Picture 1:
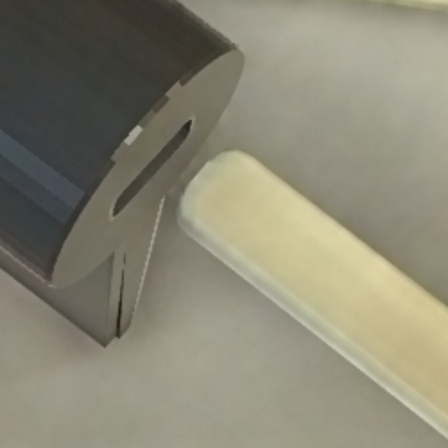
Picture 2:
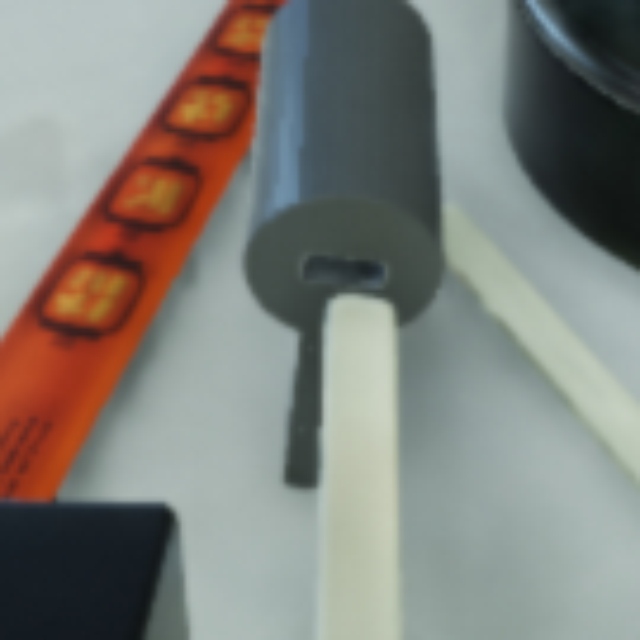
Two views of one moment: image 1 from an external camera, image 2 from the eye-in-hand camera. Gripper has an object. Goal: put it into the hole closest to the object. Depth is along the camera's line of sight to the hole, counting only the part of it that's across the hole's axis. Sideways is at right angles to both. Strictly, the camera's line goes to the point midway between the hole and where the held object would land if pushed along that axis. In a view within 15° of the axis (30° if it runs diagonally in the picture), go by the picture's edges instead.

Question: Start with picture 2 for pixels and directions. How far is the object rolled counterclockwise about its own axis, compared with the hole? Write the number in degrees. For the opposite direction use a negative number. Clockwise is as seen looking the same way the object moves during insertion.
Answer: -0.3

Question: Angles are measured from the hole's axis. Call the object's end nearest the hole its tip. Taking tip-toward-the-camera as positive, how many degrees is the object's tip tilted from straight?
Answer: 5.7 degrees

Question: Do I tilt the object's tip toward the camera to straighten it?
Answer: No.

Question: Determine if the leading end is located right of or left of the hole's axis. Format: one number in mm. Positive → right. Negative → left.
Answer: 2.3

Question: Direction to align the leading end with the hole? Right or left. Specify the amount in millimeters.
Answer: 2.3 mm left

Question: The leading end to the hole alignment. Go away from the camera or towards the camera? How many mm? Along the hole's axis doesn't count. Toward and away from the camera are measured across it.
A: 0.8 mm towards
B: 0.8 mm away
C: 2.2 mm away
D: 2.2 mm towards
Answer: D

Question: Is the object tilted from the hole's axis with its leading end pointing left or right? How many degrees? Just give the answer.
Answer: 0.1° left

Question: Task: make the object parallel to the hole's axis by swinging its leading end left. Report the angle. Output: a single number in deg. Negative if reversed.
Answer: -0.1
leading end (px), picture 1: (196, 176)
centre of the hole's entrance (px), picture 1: (152, 167)
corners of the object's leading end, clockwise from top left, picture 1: (228, 135), (222, 148), (163, 216), (169, 204)
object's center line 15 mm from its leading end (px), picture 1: (320, 272)
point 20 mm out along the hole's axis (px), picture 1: (322, 294)
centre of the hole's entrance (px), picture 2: (343, 271)
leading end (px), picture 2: (360, 300)
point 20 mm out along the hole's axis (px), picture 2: (341, 385)
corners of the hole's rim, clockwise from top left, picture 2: (306, 254), (386, 263), (380, 289), (301, 280)
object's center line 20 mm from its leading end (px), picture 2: (359, 426)
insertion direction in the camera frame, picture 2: [0.04, -0.65, 0.76]
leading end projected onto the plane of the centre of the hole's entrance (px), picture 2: (360, 283)
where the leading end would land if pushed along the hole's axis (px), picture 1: (169, 155)
